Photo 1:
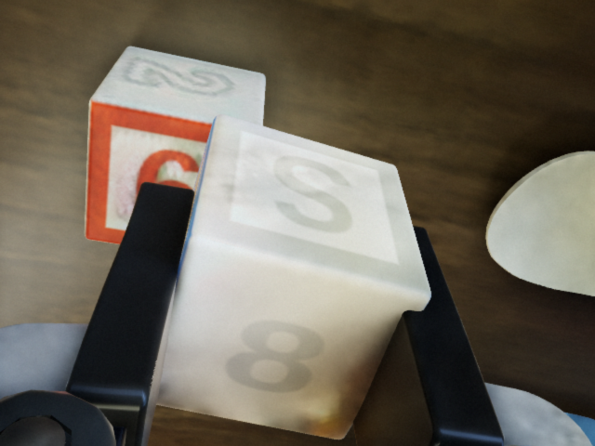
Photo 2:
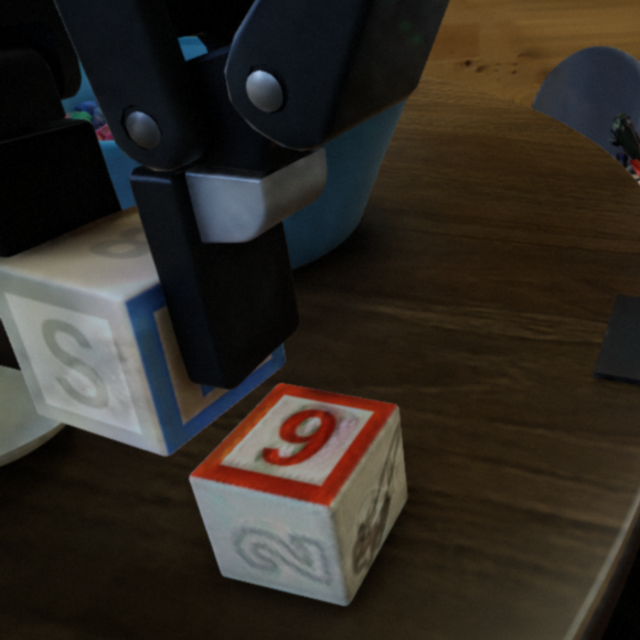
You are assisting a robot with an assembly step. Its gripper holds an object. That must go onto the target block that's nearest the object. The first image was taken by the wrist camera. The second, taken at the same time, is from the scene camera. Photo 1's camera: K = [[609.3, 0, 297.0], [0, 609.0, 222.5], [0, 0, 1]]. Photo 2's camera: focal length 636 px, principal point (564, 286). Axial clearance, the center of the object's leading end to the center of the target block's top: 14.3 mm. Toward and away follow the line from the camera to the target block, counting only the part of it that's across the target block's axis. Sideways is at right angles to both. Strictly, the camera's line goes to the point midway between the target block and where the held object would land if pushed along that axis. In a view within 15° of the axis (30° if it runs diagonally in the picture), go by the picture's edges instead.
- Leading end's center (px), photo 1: (280, 213)
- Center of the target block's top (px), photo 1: (168, 189)
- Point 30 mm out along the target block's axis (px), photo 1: (138, 296)
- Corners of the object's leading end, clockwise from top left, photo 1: (216, 108), (398, 163), (331, 298), (172, 259)
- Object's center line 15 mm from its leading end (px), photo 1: (280, 273)
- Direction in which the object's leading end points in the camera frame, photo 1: [-0.02, -0.57, 0.82]
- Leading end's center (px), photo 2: (172, 388)
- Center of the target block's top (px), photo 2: (301, 436)
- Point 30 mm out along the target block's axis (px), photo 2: (273, 311)
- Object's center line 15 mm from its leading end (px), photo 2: (151, 320)
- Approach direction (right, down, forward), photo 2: [-0.04, 0.87, 0.50]
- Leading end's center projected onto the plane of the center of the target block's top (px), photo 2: (191, 445)
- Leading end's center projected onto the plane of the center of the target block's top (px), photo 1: (279, 171)

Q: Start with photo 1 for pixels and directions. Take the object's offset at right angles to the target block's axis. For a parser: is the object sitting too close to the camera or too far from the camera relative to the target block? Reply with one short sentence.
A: It is too close to the camera.

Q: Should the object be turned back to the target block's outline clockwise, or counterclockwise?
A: counterclockwise

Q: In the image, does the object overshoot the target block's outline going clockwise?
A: Yes.

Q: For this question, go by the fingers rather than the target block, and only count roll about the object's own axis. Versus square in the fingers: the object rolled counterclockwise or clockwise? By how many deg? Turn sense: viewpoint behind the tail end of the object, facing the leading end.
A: 6° clockwise

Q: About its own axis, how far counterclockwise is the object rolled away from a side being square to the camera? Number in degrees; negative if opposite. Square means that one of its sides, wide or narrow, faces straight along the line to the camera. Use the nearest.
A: -18

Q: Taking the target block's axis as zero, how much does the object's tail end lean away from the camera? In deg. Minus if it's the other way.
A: 1

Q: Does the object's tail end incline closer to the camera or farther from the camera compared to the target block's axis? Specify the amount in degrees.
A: 1° farther

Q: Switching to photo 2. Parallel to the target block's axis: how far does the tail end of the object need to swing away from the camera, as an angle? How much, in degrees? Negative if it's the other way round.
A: -1

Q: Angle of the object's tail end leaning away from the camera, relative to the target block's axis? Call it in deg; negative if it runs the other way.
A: 1
